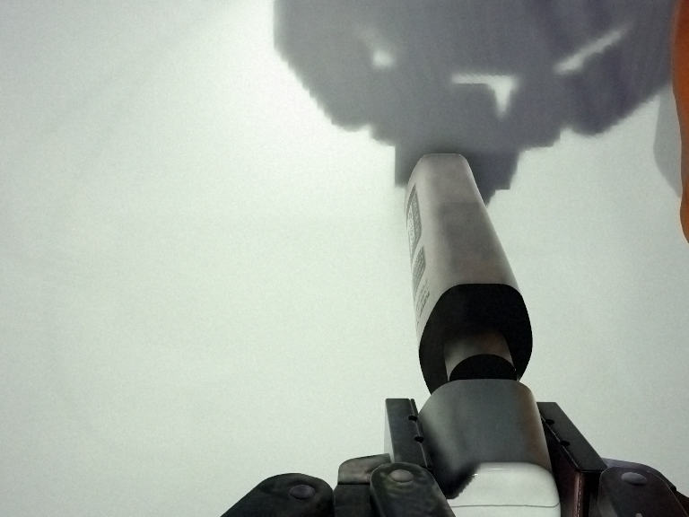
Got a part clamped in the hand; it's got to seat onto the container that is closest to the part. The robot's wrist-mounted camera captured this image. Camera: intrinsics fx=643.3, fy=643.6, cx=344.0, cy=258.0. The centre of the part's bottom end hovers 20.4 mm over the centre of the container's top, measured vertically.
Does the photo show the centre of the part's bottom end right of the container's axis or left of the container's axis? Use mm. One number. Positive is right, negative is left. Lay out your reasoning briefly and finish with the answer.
Leading end at (473, 442), container at (482, 380)
Gap along the axis ≈ 20.4 mm
Pushed straight on, it lands at (462, 384)
Its miss has a component of 21.2 px left
Scale that way ≈ 3.78 px/mm
Offset = 21.2 / 3.78 = 5.6 mm
Answer: -5.6
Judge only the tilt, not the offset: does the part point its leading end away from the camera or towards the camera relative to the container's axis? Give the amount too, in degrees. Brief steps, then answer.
If it were straight, the part would be seen about 48° from end-on
It's seen about 55° from end-on
Its tail end leans 55 - 48 = 7° away from the camera, so its leading end points towards the camera
Answer: 7 degrees towards
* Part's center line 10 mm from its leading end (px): (480, 478)
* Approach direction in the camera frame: [0.02, -0.51, 0.86]
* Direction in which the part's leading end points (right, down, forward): [0.00, -0.61, 0.79]
